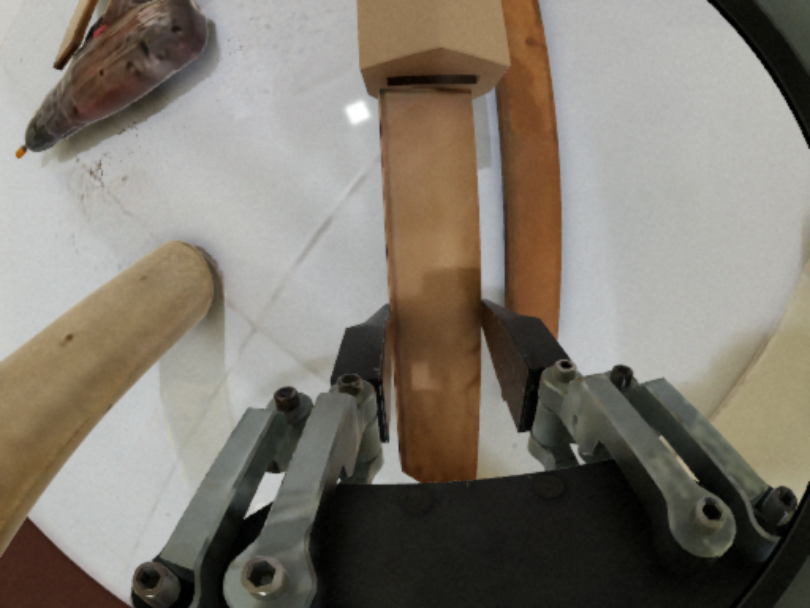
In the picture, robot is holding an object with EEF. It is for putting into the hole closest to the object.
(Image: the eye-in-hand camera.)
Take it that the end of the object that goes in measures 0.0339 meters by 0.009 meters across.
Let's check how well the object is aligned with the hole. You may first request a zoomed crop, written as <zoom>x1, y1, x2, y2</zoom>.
<zoom>110, 50, 580, 520</zoom>
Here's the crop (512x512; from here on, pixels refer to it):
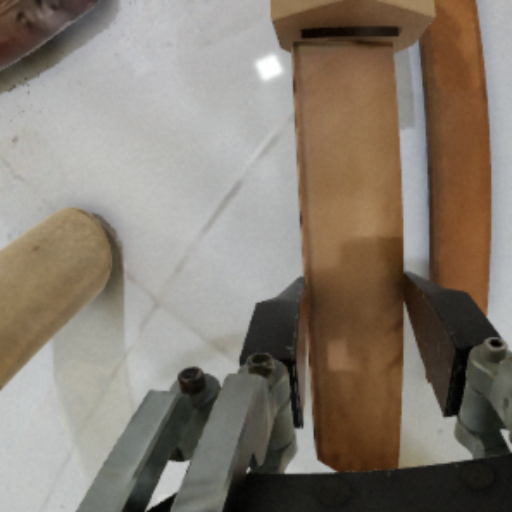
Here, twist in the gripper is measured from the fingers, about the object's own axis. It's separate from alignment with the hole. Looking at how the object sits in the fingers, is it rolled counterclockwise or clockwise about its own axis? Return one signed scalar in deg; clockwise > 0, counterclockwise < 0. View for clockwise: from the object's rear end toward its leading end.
9
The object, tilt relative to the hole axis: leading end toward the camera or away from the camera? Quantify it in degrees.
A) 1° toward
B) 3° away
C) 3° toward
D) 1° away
B
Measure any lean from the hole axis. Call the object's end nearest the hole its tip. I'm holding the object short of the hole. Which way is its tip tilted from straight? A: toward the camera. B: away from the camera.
B
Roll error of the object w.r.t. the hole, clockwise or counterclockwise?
clockwise
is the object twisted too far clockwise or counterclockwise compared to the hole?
clockwise
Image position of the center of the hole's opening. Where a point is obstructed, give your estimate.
(351, 31)
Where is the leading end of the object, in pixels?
(341, 43)
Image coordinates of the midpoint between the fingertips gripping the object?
(353, 280)
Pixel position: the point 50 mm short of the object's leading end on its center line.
(350, 185)
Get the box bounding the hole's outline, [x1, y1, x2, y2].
[299, 26, 404, 38]
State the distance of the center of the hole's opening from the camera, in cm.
14.3 cm
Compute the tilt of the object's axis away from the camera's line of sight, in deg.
68°
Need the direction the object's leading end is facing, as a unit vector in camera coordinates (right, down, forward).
[-0.05, -0.98, -0.21]
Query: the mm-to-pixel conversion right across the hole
2.9
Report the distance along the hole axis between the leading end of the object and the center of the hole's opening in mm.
4.6 mm
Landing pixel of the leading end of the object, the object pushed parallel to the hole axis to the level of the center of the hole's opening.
(340, 31)
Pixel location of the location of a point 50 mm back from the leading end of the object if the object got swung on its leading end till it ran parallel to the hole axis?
(351, 185)
